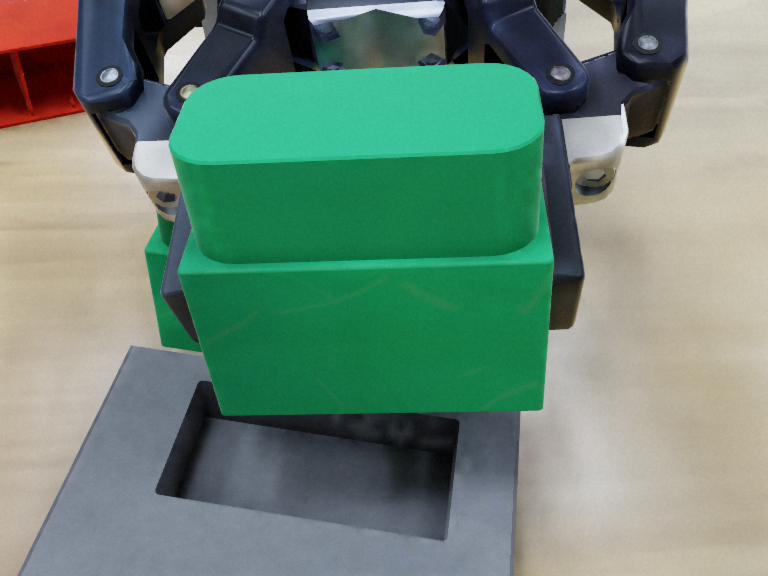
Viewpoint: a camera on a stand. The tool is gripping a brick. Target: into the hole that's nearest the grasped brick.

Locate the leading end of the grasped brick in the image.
[383, 355]
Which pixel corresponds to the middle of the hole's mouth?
[314, 455]
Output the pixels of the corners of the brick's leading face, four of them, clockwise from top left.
[246, 307], [530, 299], [543, 411], [220, 416]
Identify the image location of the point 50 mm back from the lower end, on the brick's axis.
[360, 151]
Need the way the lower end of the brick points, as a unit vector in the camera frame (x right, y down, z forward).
[0.08, 0.74, 0.67]
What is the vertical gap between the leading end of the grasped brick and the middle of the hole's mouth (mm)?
32 mm
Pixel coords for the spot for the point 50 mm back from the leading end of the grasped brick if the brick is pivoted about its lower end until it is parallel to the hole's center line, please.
[399, 156]
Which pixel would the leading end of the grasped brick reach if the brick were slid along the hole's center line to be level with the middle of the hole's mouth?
[375, 447]
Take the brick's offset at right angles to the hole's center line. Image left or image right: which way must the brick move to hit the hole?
Image left
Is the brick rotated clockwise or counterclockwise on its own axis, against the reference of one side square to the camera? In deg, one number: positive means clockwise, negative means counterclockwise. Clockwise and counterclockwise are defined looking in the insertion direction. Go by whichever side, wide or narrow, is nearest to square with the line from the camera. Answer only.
7
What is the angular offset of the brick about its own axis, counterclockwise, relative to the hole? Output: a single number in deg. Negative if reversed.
6
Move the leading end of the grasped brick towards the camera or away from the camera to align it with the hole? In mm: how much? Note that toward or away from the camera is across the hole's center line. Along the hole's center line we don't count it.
Towards, 3 mm
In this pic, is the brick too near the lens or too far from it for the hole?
Too far
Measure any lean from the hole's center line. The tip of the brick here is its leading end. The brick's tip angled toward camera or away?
toward
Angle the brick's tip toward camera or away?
away
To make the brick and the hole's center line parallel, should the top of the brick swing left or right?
Right
